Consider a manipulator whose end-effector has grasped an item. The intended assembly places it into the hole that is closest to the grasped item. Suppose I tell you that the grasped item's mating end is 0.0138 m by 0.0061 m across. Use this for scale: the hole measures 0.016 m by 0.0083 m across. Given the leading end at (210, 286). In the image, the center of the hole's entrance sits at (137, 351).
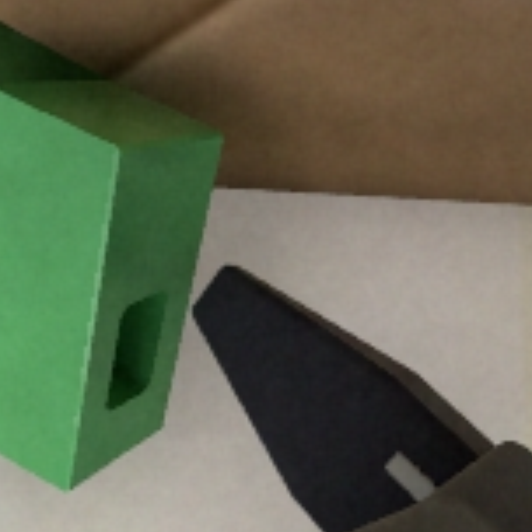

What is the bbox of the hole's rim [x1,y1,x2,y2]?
[104, 287, 169, 415]

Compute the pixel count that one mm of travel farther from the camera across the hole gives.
4.1

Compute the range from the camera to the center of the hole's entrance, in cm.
10.0 cm

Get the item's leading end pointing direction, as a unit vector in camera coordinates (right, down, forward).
[-0.72, -0.65, 0.26]

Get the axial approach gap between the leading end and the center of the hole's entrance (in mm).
6.6 mm

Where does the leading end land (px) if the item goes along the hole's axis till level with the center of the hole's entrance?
(166, 264)

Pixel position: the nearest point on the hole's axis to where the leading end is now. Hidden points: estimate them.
(179, 373)

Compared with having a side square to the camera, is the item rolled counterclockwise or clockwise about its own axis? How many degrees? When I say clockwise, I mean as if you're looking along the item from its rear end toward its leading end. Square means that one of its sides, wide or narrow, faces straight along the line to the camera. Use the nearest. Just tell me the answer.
Counterclockwise, 24°

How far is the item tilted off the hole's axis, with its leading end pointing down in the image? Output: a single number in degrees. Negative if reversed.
-17

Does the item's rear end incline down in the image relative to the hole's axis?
Yes

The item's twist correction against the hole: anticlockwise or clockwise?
The twist correction is anticlockwise.

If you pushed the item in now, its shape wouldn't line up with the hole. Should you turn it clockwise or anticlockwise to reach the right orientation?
Turn it anticlockwise.

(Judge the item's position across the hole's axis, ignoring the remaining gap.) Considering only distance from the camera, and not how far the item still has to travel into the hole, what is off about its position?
It is too close to the camera
